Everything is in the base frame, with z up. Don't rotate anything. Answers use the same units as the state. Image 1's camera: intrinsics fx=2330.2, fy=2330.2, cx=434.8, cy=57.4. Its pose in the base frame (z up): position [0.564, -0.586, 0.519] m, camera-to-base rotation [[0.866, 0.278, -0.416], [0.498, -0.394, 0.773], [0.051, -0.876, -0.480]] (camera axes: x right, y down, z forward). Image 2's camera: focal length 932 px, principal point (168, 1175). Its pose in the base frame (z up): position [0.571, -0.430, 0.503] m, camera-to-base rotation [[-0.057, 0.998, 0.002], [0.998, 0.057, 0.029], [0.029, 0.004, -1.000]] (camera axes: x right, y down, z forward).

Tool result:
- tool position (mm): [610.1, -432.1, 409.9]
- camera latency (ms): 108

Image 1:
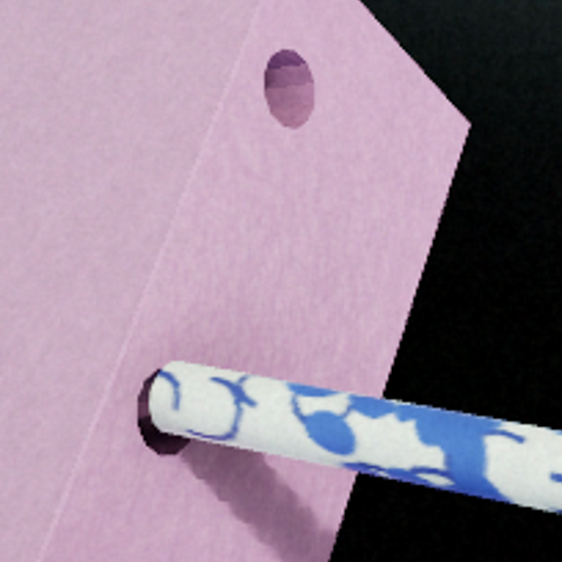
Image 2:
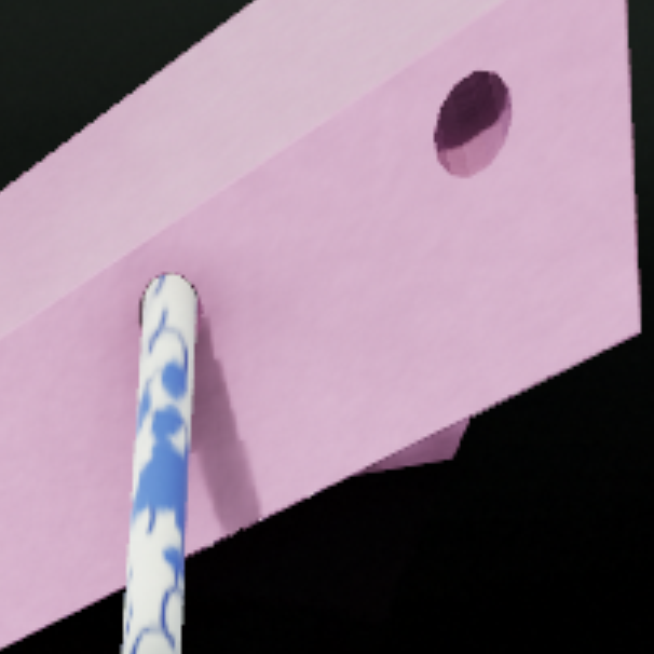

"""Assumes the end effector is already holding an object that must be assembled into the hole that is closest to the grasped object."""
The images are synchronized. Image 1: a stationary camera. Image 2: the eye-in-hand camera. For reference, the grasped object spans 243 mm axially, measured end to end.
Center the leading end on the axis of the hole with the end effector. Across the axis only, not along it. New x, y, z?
[610.9, -432.1, 408.2]
